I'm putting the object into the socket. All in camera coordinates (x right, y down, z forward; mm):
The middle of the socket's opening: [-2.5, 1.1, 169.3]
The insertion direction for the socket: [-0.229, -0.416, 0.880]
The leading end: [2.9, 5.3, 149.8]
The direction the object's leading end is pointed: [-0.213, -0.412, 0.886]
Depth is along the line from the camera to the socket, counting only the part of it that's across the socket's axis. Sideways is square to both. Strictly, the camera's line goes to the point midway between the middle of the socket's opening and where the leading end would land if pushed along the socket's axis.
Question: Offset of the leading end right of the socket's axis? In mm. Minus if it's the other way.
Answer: +2.6
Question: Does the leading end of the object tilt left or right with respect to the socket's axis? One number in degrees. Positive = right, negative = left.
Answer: +1
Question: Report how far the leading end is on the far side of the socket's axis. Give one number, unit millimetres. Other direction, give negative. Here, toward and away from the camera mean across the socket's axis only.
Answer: -3.7
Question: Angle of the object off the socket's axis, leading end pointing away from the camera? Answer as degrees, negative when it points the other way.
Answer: +1
